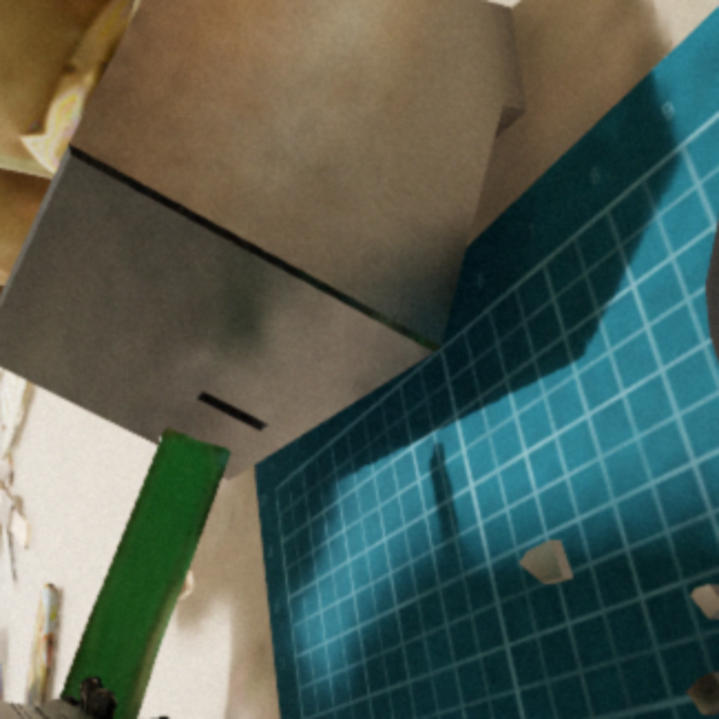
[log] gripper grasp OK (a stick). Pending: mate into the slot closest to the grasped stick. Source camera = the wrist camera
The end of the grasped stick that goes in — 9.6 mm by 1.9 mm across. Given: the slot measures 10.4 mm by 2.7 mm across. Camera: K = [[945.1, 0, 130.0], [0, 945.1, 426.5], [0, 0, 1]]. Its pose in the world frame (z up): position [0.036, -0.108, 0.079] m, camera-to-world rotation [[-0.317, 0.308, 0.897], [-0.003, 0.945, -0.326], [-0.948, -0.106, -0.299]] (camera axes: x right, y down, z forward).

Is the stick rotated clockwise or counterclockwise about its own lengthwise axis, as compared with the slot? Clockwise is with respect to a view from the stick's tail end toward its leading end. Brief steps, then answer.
Across its leading end, its midline runs from (165, 426) to (230, 452)
Matched to the slot, that would run from (167, 423) to (228, 454)
So it's rolled about 11° counterclockwise
Final answer: Counterclockwise
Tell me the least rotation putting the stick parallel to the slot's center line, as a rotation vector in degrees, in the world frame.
[0, 0, 1]
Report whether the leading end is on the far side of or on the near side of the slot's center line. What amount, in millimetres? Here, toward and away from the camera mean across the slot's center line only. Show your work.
Leading end at (198, 439), slot at (232, 411)
Gap along the axis ≈ 6.8 mm
Pushed straight in, it lands at (213, 396)
Its miss has a component of 7.5 px to the near side
Scale that way ≈ 3.38 px/mm
Offset = 7.5 / 3.38 = 2.2 mm
Final answer: Near side, 2.2 mm
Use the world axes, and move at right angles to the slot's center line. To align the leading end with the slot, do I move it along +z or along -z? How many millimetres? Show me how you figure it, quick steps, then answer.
Move right ≈ 3.1 mm, along [-0.27, 0.35, -0.90]
Move to the far side ≈ 2.2 mm, along [0.96, 0.10, -0.25]
z: 3.1 × -0.9 + 2.2 × -0.25 = -3.3 mm
Final answer: -z, 3.3 mm
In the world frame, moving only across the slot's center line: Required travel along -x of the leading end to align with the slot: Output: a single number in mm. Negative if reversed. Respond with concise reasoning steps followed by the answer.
Move right ≈ 3.1 mm, along [-0.27, 0.35, -0.90]
Move to the far side ≈ 2.2 mm, along [0.96, 0.10, -0.25]
x: 3.1 × -0.27 + 2.2 × 0.96 = 1.3 mm
Final answer: -1.3
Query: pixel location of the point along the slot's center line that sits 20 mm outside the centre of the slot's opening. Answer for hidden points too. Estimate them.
(186, 540)
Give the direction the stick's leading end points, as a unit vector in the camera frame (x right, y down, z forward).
[0.35, -0.85, 0.40]
